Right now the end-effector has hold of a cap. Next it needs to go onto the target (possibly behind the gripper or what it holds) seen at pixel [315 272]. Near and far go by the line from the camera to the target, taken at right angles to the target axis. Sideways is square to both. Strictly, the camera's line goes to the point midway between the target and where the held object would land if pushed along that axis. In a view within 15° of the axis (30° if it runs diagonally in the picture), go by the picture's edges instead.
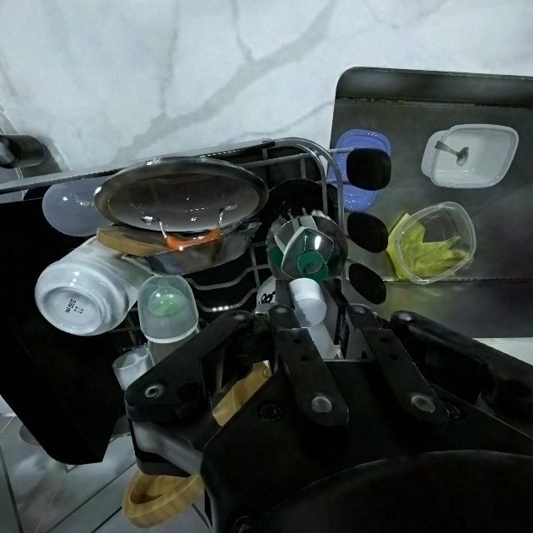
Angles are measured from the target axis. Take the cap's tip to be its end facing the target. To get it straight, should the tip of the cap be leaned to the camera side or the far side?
Lean it 6° to the far side.

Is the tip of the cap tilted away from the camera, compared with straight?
No

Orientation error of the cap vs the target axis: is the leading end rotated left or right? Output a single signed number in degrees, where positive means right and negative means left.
3

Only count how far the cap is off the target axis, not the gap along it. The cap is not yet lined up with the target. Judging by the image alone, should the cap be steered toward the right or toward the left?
Toward the right

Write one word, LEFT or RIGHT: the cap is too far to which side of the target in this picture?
LEFT

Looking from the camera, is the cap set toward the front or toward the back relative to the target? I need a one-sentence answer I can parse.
It is set toward the front.

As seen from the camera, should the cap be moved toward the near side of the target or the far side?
far

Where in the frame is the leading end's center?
x=302, y=293

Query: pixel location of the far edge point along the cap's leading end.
x=307, y=306

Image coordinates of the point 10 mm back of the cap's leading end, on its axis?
x=304, y=303

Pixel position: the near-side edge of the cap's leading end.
x=295, y=279

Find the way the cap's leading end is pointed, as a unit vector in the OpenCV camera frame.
[-0.05, -0.54, 0.84]

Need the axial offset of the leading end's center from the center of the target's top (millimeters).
36

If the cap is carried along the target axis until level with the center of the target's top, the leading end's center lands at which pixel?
x=293, y=268

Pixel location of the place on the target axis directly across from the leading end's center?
x=327, y=297
